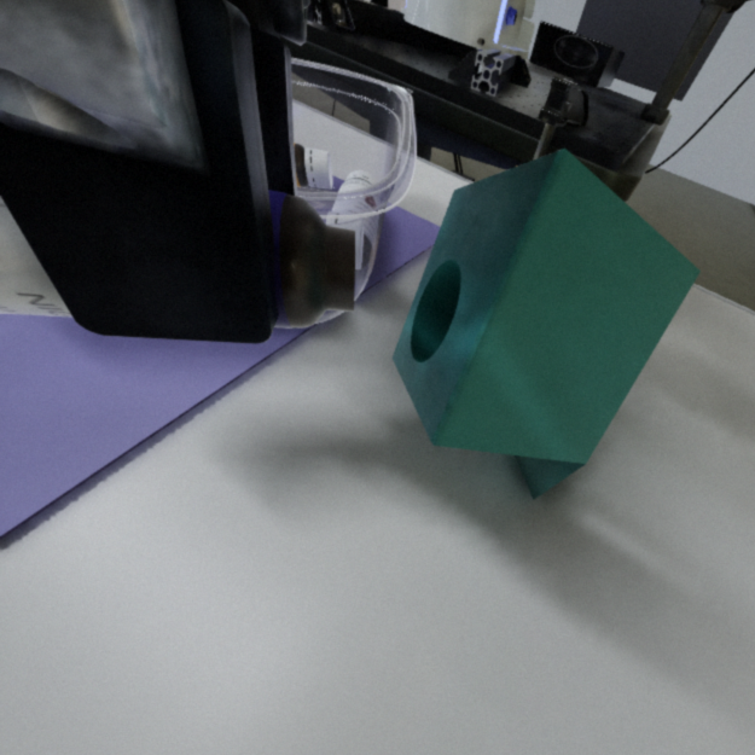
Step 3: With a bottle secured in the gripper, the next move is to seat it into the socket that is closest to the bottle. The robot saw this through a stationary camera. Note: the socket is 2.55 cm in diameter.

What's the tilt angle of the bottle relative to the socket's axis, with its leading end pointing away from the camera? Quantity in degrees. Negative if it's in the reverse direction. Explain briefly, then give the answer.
If it were straight, the bottle would be seen about 85° from end-on
It's seen about 89° from end-on
Its rear end leans 89 - 85 = 4° away from the camera, so its leading end points toward the camera
=> -4
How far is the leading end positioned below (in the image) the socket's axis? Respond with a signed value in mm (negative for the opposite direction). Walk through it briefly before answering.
Leading end at (354, 272), socket at (432, 311)
Gap along the axis ≈ 19.1 mm
Pushed straight in, it lands at (436, 304)
Its miss has a component of 7.7 px up in the image
Scale that way ≈ 4.21 px/mm
Offset = 7.7 / 4.21 = 1.8 mm
=> -1.8
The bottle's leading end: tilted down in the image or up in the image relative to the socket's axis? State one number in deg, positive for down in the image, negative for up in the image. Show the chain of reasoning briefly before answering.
Leading end at (354, 272)
30 mm back along its center line: (163, 249)
If it were straight, that would be at (157, 196)
The difference has a component of 49.3 px down in the image
At about 6.27 px/mm, that's 49.3 / 6.27 = 7.9 mm
Its rear end leans asin(7.9 / 30) = 15° that way, so its leading end points up in the image
=> -15
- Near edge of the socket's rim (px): (452, 319)
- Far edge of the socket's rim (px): (418, 305)
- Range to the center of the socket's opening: 7.1 cm
